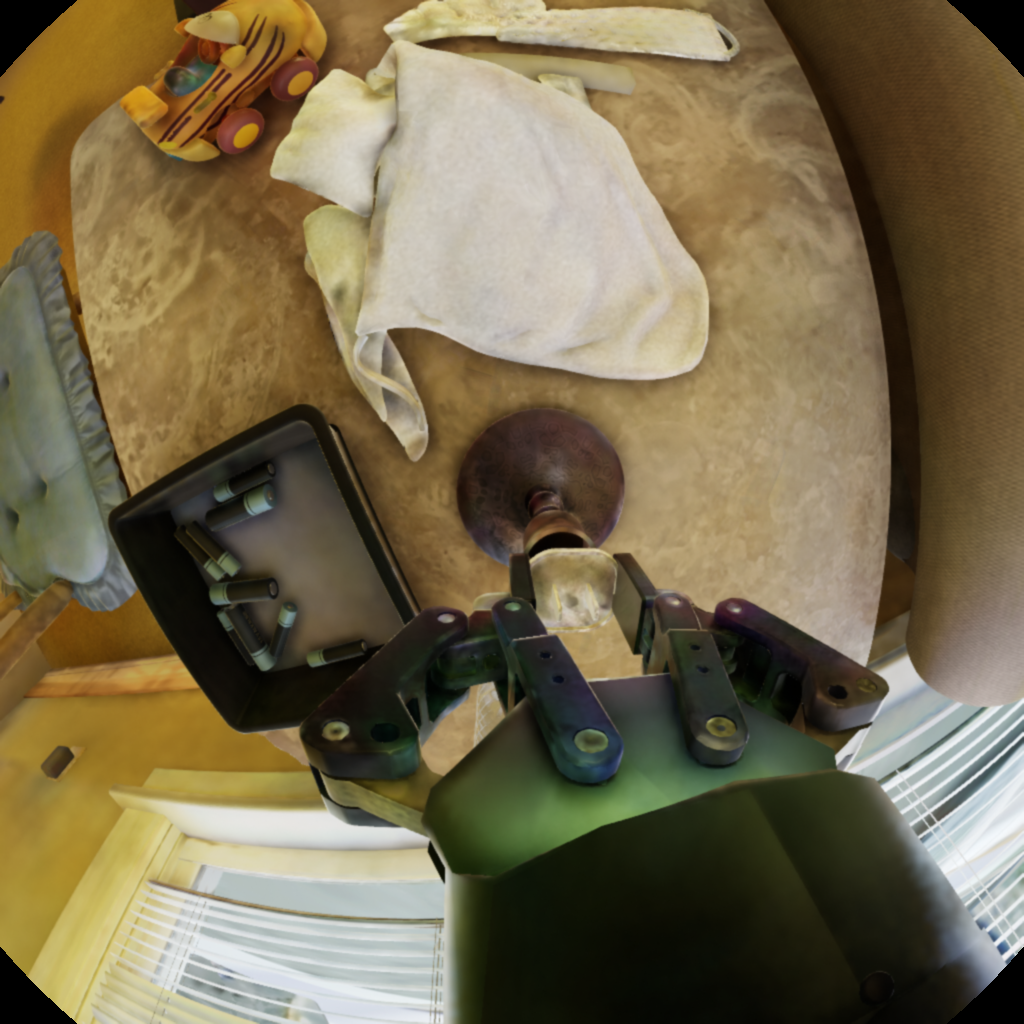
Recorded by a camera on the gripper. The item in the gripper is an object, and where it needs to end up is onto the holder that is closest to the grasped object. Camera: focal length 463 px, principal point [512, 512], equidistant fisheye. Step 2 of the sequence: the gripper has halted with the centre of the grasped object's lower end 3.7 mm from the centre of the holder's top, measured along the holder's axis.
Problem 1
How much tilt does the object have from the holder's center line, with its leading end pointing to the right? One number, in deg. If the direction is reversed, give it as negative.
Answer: -1
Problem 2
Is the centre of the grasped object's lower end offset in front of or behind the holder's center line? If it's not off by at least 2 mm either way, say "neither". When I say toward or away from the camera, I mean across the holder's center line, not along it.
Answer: Behind
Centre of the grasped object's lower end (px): [569, 589]
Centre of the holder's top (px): [560, 564]
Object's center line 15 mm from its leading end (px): [576, 610]
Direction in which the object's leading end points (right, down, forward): [-0.04, -0.32, 0.95]
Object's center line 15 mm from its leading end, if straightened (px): [575, 610]
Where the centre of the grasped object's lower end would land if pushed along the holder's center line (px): [568, 585]
